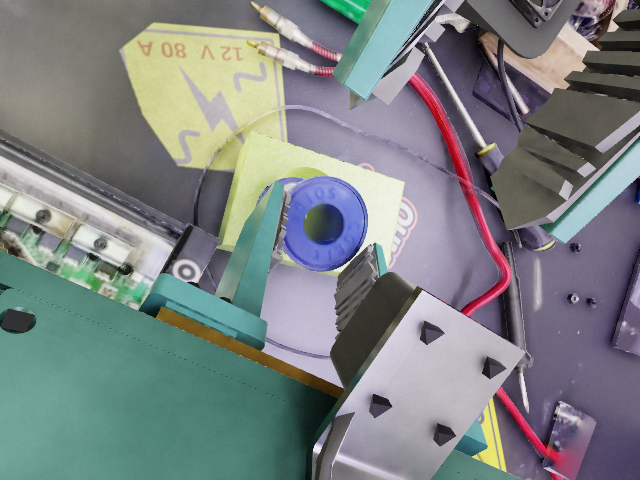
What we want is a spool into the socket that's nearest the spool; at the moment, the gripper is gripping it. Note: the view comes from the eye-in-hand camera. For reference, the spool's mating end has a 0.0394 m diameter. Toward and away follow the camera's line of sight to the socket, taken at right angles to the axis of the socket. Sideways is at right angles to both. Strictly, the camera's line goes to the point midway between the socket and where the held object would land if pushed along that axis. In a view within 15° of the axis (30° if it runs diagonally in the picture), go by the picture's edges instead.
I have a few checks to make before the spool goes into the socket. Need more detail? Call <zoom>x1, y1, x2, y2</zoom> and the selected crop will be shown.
<zoom>210, 110, 380, 280</zoom>
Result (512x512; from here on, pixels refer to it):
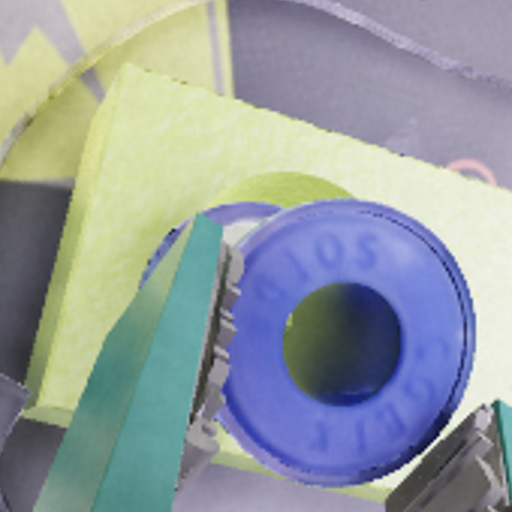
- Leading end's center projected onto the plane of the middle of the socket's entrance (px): [234, 318]
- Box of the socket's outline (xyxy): [180, 172, 399, 397]
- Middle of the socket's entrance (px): [293, 283]
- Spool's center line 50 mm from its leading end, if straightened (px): [341, 269]
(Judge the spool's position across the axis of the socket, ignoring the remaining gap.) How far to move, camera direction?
13 mm away from the camera.
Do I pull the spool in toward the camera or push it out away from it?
Push it out away from the camera, 13 mm.
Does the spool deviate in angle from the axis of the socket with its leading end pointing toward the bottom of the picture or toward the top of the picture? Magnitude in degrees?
Up, 11 deg
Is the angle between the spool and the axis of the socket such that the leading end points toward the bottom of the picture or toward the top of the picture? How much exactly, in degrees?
Up, 11 deg
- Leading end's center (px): [246, 312]
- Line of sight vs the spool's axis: 15 deg
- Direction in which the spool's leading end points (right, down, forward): [-0.31, -0.15, 0.94]
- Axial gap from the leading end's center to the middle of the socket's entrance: 9 mm
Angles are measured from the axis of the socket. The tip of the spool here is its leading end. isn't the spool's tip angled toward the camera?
no
